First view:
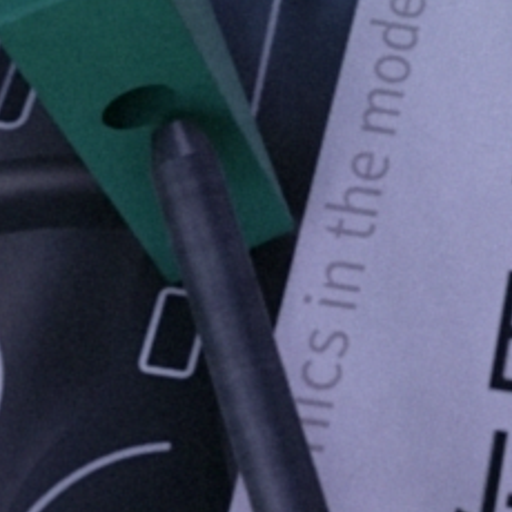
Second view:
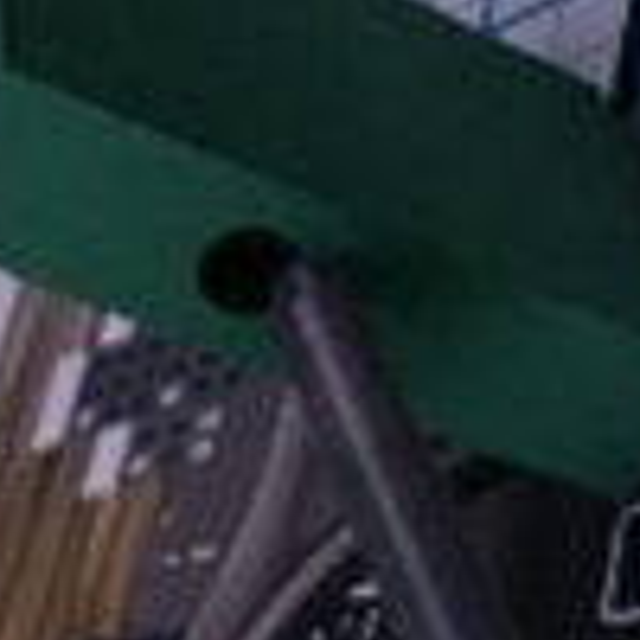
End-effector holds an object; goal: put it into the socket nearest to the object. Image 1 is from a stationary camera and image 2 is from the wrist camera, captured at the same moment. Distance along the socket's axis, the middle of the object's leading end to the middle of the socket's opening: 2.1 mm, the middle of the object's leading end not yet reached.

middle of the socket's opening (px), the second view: (250, 272)
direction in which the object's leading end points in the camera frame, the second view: [-0.37, -0.67, 0.65]
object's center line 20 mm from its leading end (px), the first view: (237, 338)
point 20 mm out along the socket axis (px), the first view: (205, 297)

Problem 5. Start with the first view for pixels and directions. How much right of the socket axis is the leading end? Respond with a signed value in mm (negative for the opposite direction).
2

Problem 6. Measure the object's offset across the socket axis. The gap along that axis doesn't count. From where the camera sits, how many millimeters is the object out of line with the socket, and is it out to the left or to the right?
2 mm, to the right
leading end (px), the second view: (300, 282)

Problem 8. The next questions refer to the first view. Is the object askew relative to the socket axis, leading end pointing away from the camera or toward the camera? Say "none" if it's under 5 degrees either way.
toward

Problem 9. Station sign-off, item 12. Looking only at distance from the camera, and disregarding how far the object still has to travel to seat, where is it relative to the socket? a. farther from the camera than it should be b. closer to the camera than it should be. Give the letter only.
a

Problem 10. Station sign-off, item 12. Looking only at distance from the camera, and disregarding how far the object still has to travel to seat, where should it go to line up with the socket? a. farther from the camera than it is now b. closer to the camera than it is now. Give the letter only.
b
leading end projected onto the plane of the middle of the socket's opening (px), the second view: (295, 263)
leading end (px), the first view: (172, 128)
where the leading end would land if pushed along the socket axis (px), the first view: (166, 110)
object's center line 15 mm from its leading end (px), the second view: (379, 463)
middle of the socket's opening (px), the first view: (139, 107)
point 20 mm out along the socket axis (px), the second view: (294, 483)

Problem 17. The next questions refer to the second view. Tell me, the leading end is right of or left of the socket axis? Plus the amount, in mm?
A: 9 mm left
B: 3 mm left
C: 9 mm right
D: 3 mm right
D

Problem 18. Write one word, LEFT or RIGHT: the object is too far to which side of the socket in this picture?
RIGHT
